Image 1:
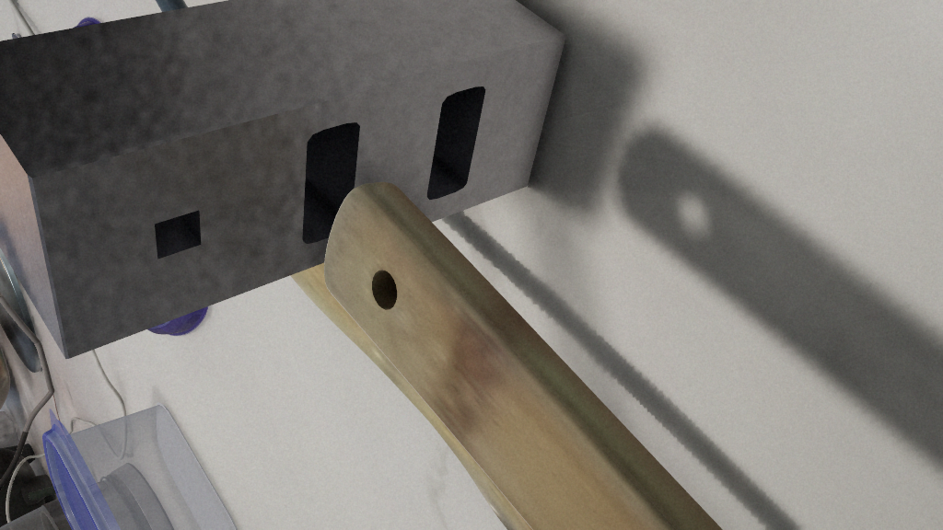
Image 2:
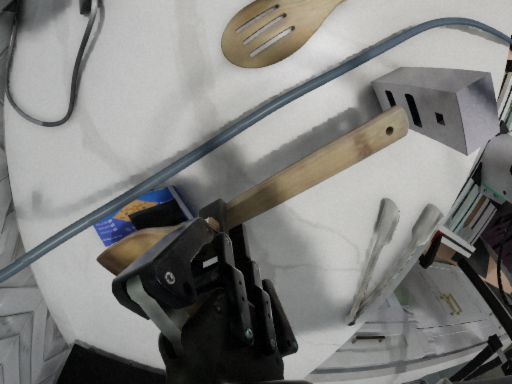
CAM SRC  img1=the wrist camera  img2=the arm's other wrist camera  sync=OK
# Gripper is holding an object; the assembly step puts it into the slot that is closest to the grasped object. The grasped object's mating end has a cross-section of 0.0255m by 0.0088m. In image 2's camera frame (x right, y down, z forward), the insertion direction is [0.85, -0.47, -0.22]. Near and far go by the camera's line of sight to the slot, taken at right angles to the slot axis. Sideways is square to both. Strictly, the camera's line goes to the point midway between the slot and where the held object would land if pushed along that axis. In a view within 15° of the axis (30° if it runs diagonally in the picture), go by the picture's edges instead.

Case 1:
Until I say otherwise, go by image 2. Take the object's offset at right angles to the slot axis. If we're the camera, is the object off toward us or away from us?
toward us
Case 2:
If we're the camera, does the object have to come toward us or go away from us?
away from us
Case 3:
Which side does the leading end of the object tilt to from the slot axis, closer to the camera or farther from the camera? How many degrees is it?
1° farther
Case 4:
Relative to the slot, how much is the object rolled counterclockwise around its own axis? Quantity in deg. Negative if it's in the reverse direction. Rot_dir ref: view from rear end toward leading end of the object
-13
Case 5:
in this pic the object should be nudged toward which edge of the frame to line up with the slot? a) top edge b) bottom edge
a
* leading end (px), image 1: (346, 224)
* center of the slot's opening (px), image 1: (330, 185)
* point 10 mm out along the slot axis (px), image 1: (357, 213)
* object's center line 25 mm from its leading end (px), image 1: (420, 306)
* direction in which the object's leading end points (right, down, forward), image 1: [-0.61, -0.61, 0.51]
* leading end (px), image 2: (405, 117)
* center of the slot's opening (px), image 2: (413, 110)
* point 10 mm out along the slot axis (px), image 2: (404, 115)
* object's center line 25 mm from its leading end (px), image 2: (380, 131)
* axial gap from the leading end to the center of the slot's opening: 11.5 mm
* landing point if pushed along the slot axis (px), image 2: (416, 111)
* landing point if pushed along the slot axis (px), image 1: (314, 191)
